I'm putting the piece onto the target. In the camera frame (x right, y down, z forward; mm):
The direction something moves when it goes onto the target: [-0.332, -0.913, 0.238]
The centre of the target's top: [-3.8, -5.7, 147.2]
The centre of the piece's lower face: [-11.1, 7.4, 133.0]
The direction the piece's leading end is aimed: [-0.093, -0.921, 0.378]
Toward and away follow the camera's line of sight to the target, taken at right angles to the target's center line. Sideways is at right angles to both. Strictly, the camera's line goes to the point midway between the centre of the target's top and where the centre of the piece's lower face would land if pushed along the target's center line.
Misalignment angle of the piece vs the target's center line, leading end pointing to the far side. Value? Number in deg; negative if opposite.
8
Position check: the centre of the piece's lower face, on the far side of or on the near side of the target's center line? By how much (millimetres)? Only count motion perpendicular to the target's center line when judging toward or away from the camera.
Near side, 10.8 mm
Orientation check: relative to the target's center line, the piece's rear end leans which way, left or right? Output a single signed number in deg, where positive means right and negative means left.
-14
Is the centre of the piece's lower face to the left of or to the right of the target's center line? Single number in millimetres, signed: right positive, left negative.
-11.9
